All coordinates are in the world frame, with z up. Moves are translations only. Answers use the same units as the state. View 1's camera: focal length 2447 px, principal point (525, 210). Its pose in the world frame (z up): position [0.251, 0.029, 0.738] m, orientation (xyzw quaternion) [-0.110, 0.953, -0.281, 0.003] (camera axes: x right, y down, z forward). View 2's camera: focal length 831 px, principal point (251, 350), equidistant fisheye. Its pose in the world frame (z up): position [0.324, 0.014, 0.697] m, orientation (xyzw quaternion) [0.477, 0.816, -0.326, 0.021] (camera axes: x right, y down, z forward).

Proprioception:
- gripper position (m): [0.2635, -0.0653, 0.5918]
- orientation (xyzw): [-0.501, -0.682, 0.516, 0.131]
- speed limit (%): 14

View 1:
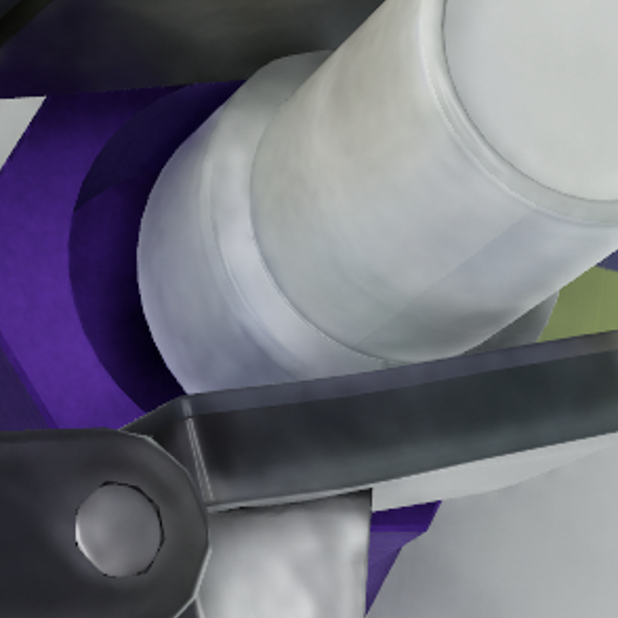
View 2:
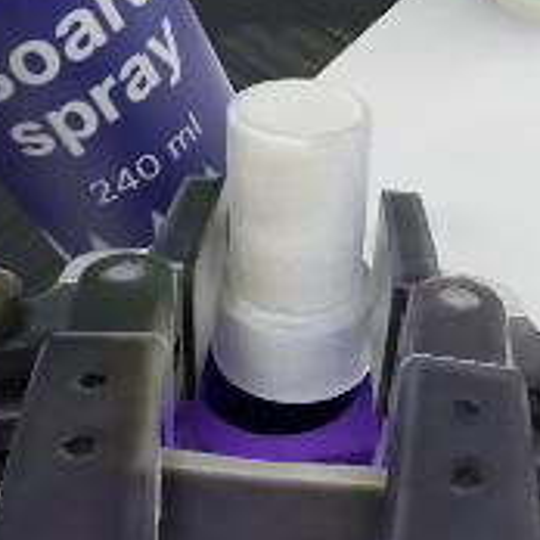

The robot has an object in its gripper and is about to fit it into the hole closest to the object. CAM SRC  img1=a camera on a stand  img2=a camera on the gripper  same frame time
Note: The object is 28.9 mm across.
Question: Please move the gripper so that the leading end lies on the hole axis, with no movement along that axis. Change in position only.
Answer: [0.0036, -0.0005, 0.0013]
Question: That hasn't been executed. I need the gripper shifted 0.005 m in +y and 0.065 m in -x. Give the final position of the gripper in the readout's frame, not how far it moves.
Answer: [0.1985, -0.0603, 0.5918]
